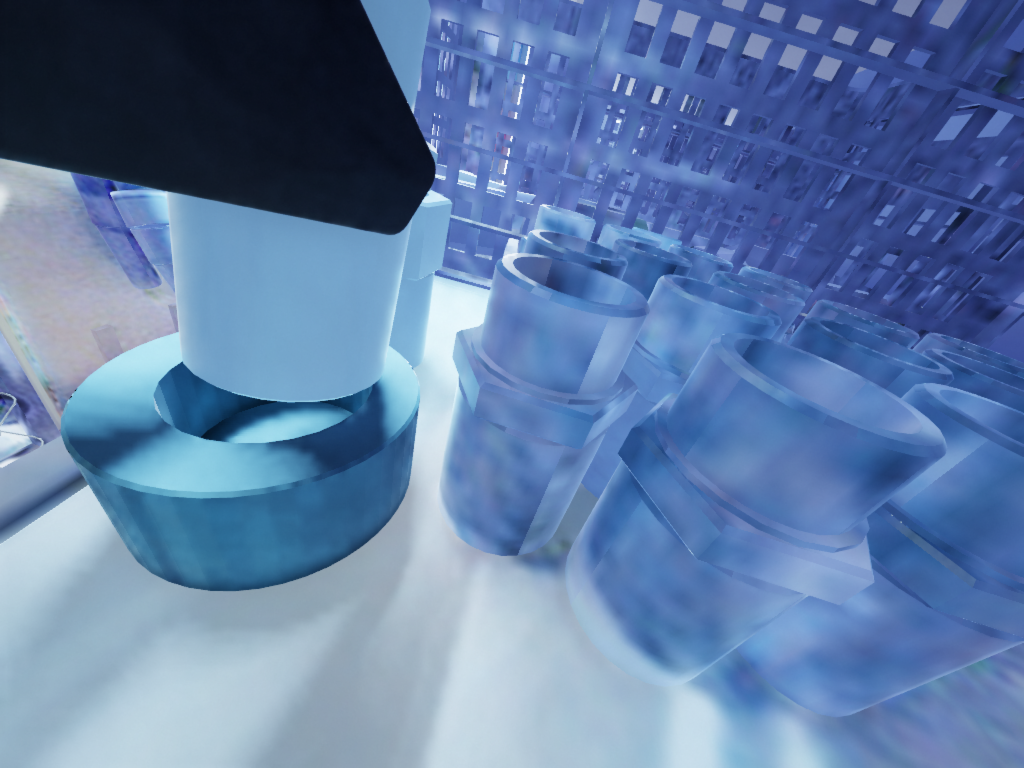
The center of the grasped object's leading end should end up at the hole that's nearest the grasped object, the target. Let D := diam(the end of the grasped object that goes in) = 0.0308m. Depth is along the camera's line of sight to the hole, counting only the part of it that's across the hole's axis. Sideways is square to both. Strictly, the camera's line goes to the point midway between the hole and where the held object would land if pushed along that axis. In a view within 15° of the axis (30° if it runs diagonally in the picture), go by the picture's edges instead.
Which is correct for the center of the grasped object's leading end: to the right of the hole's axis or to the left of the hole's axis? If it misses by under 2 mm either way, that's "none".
Right
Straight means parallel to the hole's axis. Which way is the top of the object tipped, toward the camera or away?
away
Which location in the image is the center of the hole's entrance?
[277, 380]
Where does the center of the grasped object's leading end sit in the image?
[295, 358]
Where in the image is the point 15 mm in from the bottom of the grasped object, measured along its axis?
[301, 279]
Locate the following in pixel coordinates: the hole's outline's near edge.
[283, 440]
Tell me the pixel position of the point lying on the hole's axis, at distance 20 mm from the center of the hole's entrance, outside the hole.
[262, 278]
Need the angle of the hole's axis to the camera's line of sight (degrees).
56
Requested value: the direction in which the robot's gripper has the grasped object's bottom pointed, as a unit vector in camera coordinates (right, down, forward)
[-0.32, 0.85, 0.42]
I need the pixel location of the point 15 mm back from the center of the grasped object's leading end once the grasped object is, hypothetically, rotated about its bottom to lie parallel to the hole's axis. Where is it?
[287, 279]
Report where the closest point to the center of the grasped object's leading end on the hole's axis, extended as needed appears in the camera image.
[274, 355]
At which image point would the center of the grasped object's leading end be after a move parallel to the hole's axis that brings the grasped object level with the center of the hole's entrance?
[298, 382]
